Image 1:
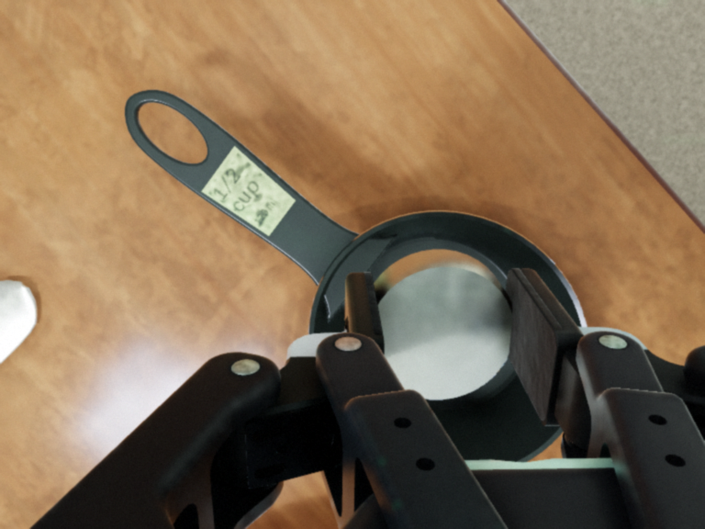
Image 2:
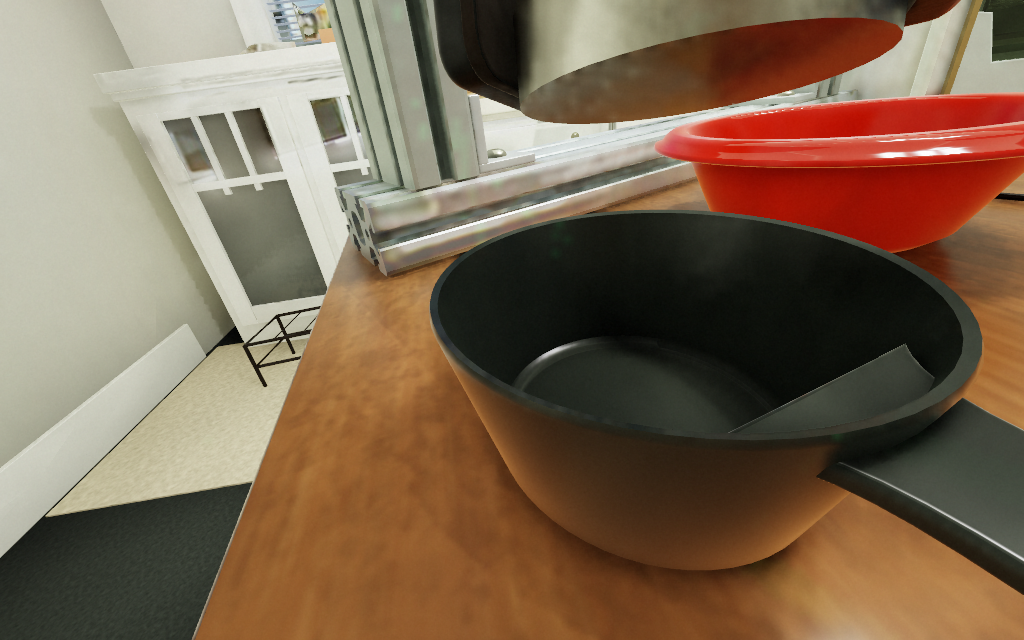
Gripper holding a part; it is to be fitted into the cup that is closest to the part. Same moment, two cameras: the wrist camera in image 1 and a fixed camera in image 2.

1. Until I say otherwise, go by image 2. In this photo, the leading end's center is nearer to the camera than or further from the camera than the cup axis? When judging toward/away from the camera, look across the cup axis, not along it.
nearer
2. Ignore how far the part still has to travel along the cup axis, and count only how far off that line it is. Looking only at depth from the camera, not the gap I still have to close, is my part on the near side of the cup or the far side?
It's on the near side.
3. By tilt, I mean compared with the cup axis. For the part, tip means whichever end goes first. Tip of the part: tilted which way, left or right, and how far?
2° to the right
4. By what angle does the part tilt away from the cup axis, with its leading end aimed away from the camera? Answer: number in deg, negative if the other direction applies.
-12
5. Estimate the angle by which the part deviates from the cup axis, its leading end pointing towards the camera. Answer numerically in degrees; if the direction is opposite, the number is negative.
12
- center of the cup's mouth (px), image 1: (449, 348)
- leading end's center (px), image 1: (434, 318)
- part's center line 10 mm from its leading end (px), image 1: (441, 334)
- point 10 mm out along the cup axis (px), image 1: (452, 357)
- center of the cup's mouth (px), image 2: (642, 270)
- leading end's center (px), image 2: (680, 90)
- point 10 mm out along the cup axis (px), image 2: (644, 219)
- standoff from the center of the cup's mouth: 30.2 mm
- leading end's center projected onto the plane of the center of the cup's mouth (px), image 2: (665, 314)
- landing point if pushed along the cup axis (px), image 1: (426, 296)
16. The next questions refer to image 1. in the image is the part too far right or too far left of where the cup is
too far left
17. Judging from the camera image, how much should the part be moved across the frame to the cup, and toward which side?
7.1 mm toward the right
